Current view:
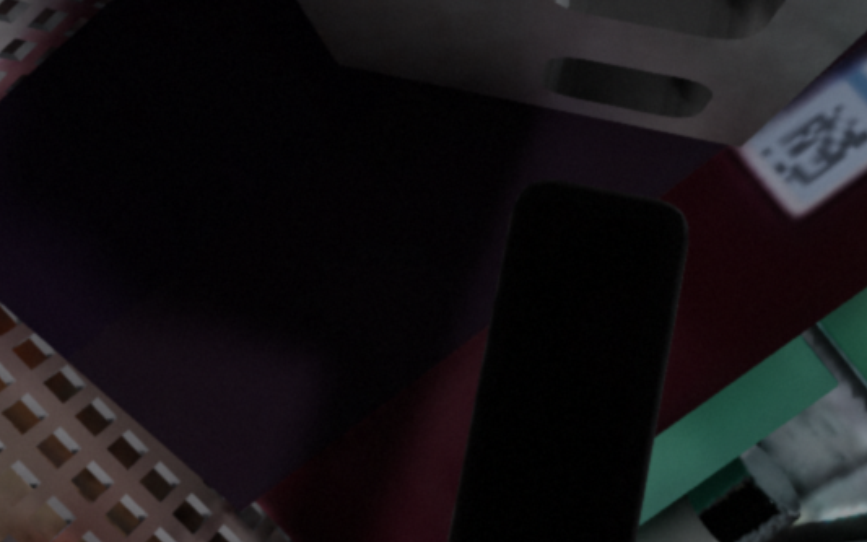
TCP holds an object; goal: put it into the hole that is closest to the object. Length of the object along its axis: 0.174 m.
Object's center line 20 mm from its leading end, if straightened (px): (572, 338)

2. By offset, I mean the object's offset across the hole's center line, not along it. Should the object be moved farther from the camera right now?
Yes

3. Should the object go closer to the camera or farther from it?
Farther
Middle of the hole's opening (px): (622, 88)
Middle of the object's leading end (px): (602, 193)
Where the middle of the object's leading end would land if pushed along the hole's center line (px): (625, 78)
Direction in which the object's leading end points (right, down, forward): [0.21, -0.96, 0.19]

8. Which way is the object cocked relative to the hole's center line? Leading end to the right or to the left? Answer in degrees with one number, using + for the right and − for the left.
-1.0

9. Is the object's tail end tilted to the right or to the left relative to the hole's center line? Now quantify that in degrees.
1.0° right
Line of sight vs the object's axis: 78.4°
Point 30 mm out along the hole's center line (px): (581, 289)
